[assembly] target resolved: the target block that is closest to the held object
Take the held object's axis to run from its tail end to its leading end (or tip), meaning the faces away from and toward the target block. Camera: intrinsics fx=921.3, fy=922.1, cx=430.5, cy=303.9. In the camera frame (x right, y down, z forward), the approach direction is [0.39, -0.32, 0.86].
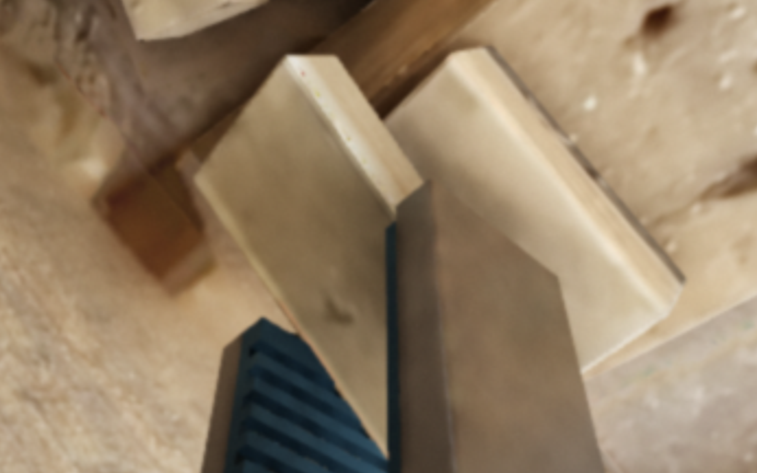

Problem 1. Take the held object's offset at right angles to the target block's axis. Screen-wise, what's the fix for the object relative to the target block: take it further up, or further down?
Take it further up on the screen.
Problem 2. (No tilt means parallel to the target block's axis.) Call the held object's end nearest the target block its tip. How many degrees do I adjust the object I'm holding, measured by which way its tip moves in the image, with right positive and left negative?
-2°
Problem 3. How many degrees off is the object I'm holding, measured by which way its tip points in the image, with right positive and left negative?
2°
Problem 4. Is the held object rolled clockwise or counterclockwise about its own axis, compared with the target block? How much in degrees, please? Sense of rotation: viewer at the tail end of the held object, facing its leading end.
3° clockwise
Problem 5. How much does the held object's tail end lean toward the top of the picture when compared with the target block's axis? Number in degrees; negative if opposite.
5
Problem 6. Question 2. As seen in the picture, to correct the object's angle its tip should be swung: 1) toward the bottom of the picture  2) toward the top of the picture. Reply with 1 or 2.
2
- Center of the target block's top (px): [494, 236]
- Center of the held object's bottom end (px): [390, 262]
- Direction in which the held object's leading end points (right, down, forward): [0.43, -0.24, 0.87]
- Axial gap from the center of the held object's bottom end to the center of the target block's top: 2.5 mm
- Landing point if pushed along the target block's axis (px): [398, 257]
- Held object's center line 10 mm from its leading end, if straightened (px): [357, 283]
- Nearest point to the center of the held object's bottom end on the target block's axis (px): [488, 241]
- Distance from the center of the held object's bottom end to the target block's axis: 14.9 mm
